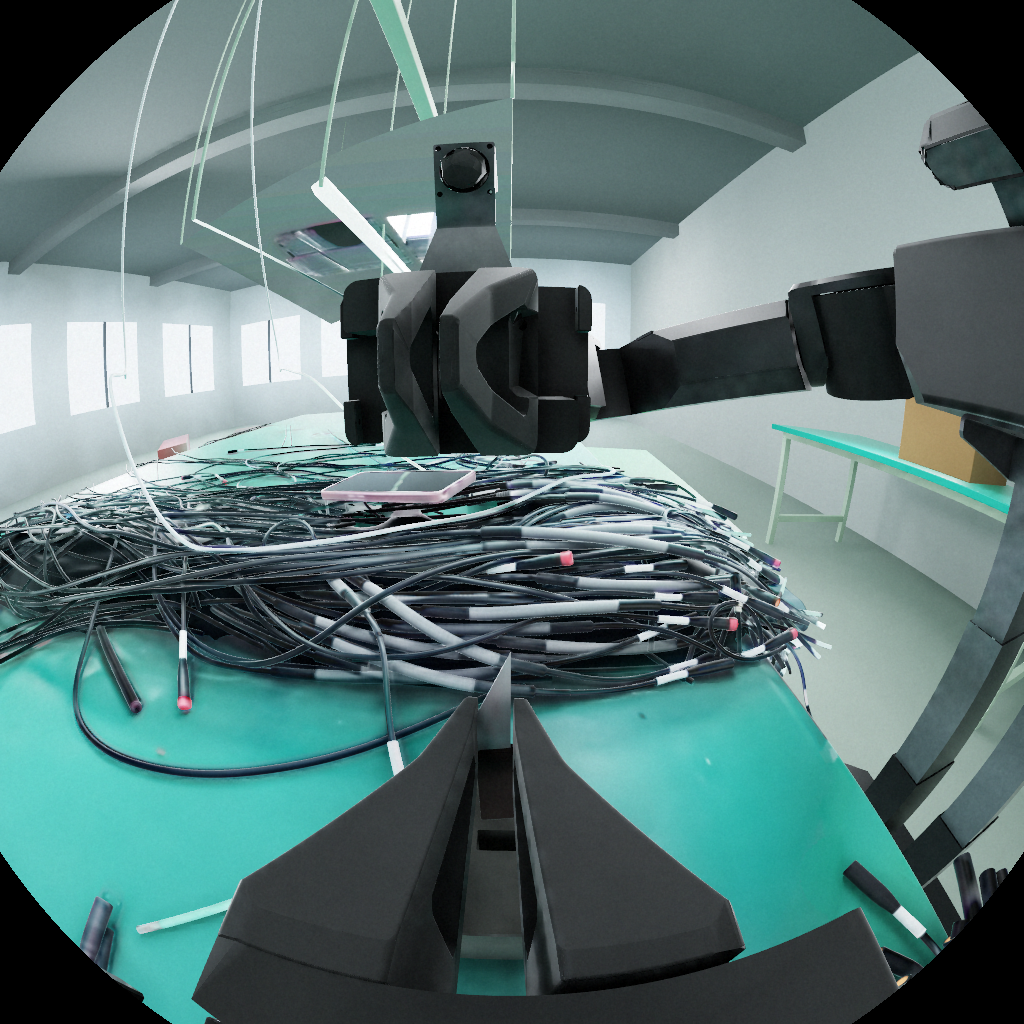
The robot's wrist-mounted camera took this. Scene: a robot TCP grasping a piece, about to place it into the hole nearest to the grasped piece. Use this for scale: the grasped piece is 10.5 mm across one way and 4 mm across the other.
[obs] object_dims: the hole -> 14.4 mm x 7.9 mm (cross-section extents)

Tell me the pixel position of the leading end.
[498, 815]
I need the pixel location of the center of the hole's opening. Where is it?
[499, 840]
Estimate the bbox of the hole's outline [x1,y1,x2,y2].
[476, 829, 523, 850]
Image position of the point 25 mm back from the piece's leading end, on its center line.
[496, 767]
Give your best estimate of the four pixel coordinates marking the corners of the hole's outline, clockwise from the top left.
[477, 829], [522, 830], [523, 850], [476, 850]
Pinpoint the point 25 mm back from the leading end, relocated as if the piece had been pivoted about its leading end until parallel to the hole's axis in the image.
[497, 770]
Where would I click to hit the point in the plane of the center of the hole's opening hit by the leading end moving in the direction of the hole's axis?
[498, 830]
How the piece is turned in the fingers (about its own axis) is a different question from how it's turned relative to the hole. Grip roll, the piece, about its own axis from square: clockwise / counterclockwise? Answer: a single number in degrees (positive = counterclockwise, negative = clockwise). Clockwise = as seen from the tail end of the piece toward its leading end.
6
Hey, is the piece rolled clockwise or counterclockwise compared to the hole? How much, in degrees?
6 deg counterclockwise
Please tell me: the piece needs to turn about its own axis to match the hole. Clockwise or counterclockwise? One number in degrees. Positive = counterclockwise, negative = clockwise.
-6
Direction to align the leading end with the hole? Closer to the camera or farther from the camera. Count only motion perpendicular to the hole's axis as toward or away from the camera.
Closer
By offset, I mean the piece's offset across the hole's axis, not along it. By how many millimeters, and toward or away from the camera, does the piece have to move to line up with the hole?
4.1 mm toward the camera.
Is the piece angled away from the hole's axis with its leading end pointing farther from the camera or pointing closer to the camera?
Closer
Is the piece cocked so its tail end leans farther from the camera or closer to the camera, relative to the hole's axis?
Farther
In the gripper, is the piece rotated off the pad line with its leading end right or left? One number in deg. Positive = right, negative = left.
1
